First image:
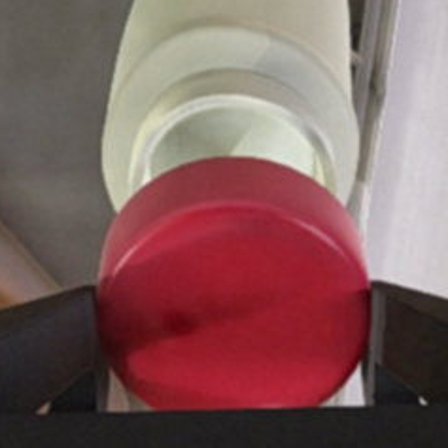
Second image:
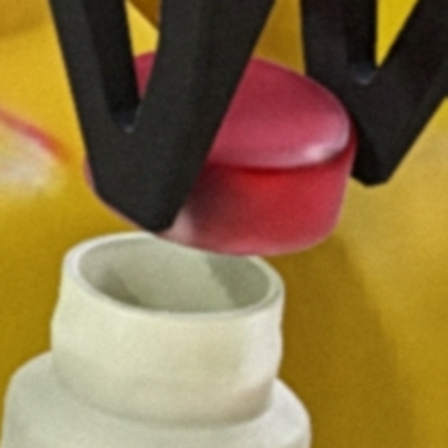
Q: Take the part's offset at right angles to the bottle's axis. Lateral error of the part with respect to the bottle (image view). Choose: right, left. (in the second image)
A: Right
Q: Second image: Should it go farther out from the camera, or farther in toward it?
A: Farther out from the camera, 5 mm.
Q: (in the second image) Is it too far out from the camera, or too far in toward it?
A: Too far in toward the camera, 5 mm.
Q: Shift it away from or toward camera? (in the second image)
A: Away
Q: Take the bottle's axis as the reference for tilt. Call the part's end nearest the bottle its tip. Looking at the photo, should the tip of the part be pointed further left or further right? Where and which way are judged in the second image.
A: It should be pointed further right.
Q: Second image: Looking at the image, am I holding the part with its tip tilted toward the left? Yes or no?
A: Yes
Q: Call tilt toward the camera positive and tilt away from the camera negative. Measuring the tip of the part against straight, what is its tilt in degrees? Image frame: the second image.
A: -7°
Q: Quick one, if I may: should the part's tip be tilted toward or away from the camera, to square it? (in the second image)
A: Toward
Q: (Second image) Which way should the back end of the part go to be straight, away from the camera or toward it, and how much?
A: Away from the camera, 7 degrees.
